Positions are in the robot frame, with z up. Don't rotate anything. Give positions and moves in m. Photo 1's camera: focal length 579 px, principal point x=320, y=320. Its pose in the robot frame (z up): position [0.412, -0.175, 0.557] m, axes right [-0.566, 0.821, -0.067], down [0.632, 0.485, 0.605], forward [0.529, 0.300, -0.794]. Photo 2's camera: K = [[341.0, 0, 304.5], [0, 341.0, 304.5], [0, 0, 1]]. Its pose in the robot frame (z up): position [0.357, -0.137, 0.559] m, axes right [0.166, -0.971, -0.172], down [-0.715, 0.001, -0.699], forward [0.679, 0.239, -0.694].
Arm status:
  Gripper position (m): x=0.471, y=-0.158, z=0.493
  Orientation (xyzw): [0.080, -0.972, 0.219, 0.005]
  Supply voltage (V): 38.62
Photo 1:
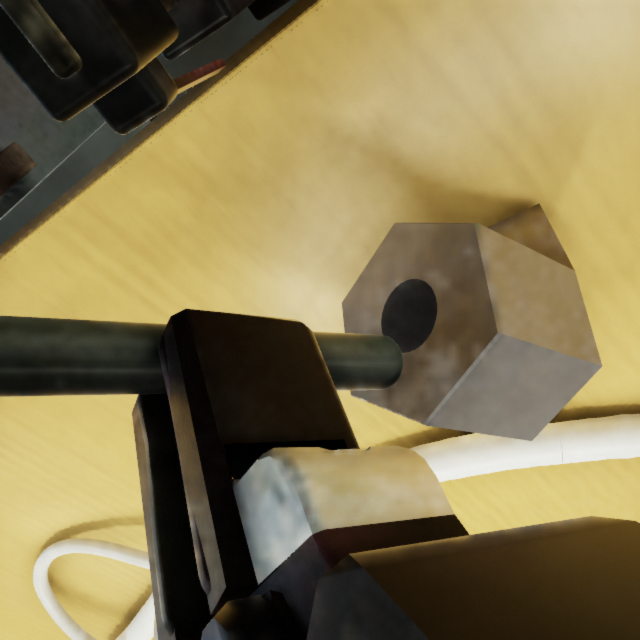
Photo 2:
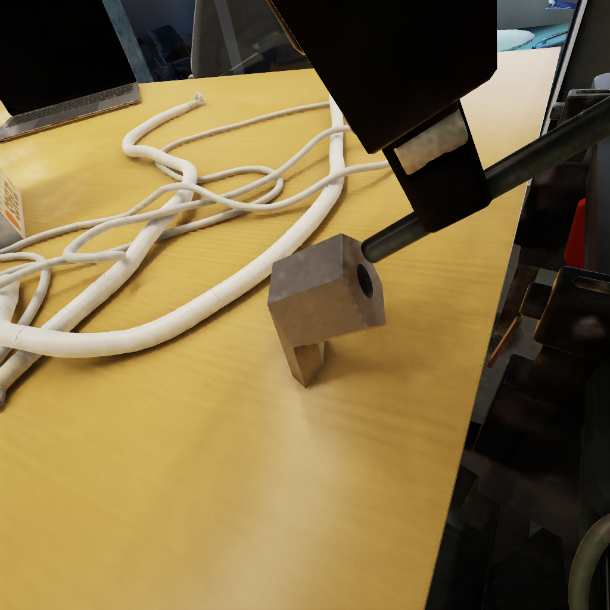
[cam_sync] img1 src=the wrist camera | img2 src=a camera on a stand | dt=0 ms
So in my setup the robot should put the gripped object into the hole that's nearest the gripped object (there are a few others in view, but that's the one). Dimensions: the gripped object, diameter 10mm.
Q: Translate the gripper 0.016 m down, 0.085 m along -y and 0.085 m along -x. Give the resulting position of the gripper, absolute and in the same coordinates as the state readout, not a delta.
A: x=0.386, y=-0.243, z=0.477
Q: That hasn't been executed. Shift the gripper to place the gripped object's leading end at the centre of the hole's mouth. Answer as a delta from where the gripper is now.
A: x=-0.005, y=0.000, z=-0.009
